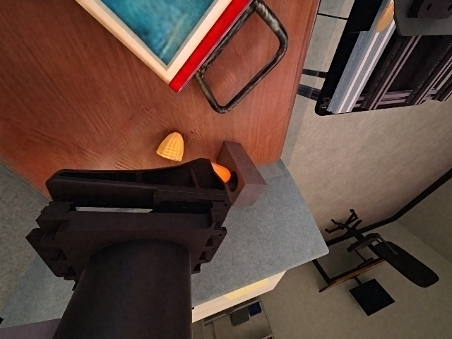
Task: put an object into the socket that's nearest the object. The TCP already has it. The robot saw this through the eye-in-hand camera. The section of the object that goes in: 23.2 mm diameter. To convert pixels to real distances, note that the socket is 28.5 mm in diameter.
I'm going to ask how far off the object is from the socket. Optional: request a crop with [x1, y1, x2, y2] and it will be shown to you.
[170, 140, 270, 240]
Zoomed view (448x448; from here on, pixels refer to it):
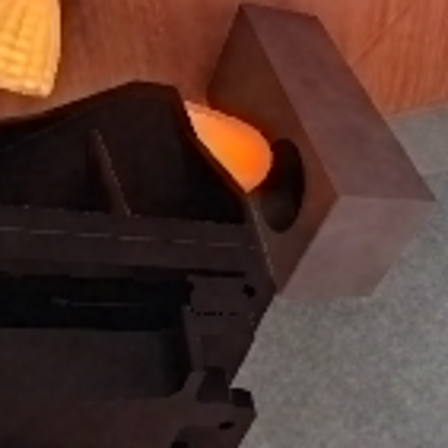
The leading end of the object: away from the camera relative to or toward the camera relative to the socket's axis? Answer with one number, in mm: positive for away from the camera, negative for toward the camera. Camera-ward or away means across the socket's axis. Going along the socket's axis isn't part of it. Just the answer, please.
3.7
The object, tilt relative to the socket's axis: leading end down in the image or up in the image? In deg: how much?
3° up
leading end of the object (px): (268, 158)
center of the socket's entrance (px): (280, 185)
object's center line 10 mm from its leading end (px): (238, 158)
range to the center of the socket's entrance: 19.9 cm
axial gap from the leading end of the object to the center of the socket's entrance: 2.7 mm
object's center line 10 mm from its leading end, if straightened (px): (238, 156)
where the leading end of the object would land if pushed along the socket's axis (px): (276, 159)
